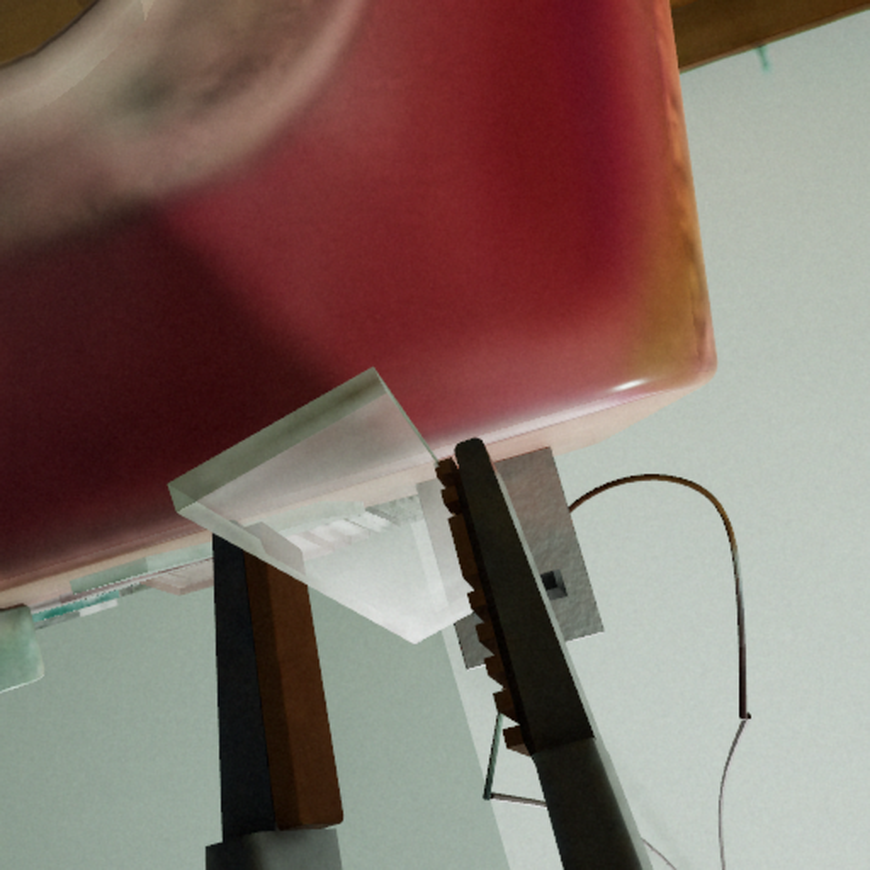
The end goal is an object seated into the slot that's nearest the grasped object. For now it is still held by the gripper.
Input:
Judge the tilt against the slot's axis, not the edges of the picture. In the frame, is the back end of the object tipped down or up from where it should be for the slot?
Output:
up

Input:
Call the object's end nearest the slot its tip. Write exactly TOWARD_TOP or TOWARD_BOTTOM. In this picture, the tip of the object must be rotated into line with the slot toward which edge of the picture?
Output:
TOWARD_TOP

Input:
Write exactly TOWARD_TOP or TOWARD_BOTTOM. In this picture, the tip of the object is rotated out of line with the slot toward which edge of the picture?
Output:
TOWARD_BOTTOM

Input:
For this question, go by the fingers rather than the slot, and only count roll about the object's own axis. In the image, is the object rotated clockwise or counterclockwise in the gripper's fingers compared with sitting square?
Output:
counterclockwise

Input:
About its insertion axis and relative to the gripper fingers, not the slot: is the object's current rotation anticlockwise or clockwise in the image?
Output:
anticlockwise

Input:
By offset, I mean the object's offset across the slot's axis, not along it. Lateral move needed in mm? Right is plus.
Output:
18.1 mm

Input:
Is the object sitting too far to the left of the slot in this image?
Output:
Yes

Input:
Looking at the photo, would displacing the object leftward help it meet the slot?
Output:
No

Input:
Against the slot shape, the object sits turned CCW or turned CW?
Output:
CCW

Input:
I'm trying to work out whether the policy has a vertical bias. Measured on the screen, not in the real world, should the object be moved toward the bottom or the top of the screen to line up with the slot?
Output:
Bottom

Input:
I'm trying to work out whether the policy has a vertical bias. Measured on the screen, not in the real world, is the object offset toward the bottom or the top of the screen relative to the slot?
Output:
Top

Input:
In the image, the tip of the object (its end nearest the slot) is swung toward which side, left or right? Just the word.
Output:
right
